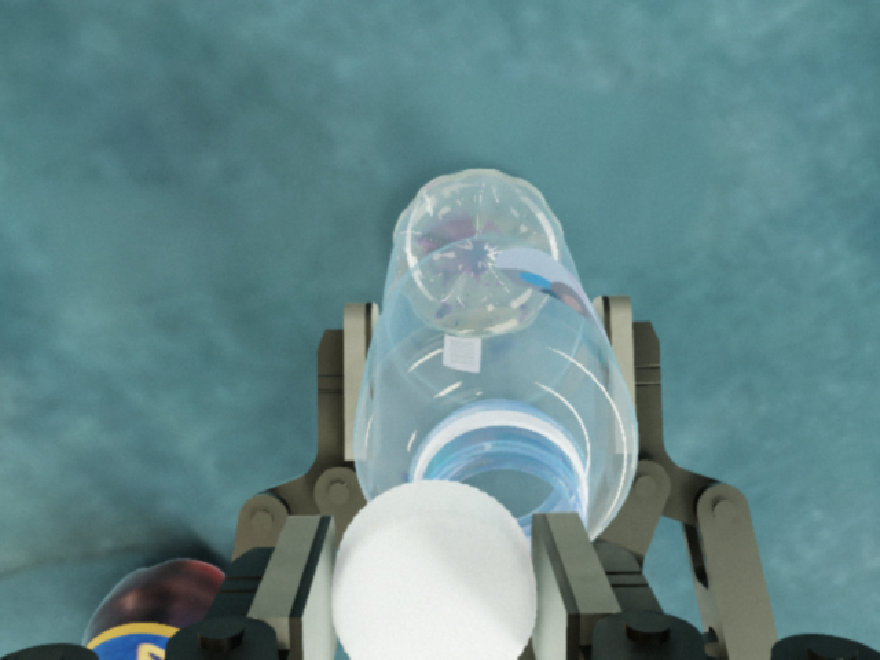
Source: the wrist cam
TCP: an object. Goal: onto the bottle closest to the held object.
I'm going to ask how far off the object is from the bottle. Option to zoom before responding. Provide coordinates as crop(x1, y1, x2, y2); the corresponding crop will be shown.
crop(200, 200, 660, 660)
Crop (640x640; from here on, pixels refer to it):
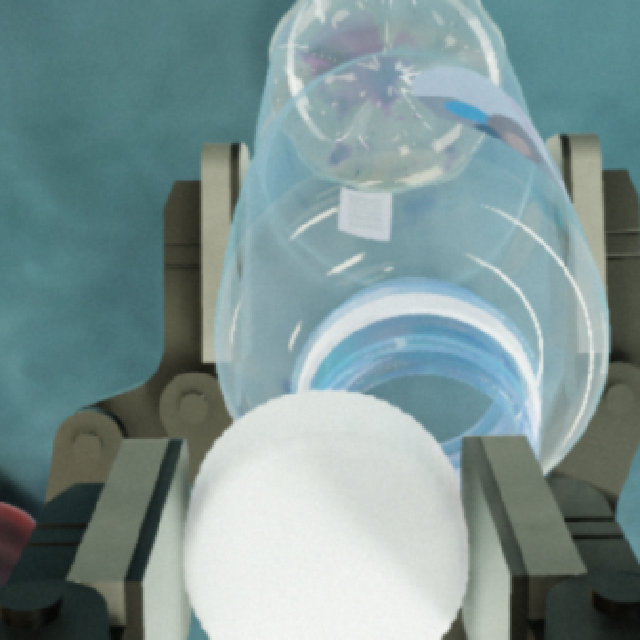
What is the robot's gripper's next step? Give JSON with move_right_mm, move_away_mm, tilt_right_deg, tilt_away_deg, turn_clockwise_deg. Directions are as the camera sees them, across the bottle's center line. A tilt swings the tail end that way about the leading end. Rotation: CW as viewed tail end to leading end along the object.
{"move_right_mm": 11.5, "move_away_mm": -1.4, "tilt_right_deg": -1, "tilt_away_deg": 8, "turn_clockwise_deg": 0}
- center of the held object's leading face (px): (326, 517)
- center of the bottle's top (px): (422, 464)
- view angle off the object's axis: 25.7 degrees
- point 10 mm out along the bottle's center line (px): (426, 511)
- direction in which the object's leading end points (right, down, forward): [0.00, -0.21, 0.98]
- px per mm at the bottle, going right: 8.3
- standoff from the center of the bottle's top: 9 mm
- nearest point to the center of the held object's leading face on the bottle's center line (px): (425, 505)
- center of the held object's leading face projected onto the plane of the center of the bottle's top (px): (327, 476)
